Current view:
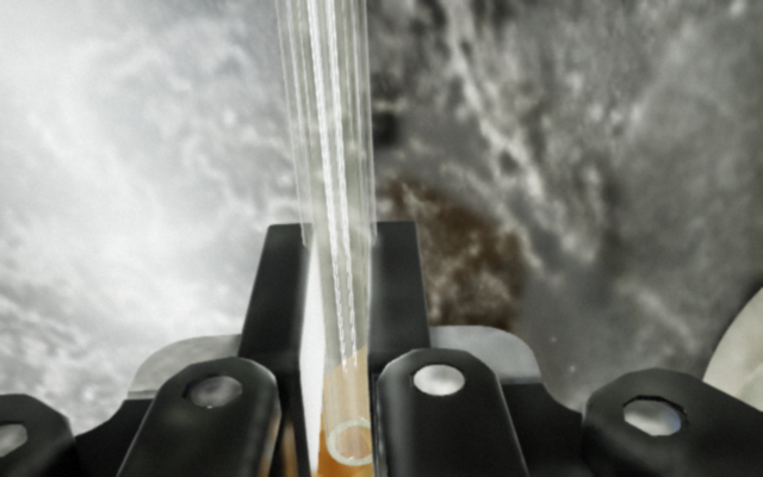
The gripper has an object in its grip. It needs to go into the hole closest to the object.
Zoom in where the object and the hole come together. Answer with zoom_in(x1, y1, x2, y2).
zoom_in(200, 237, 440, 477)
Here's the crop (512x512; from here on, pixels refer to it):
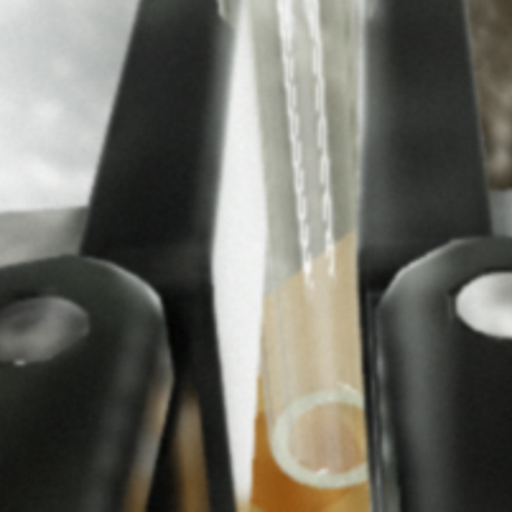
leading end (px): (333, 439)
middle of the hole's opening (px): (293, 458)
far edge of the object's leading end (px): (334, 390)
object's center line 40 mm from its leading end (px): (301, 44)
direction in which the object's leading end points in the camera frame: [0.03, 0.82, 0.57]
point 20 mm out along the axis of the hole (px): (297, 281)
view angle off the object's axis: 40°
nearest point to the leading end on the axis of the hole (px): (293, 440)
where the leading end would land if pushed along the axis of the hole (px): (332, 457)
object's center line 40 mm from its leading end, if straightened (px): (351, 41)
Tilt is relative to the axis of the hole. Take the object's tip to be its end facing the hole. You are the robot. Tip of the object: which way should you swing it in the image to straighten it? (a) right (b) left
b
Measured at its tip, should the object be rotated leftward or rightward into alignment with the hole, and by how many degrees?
Leftward, 5°
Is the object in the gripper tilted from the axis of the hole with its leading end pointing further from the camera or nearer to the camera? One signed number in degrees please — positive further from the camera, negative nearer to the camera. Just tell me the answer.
0
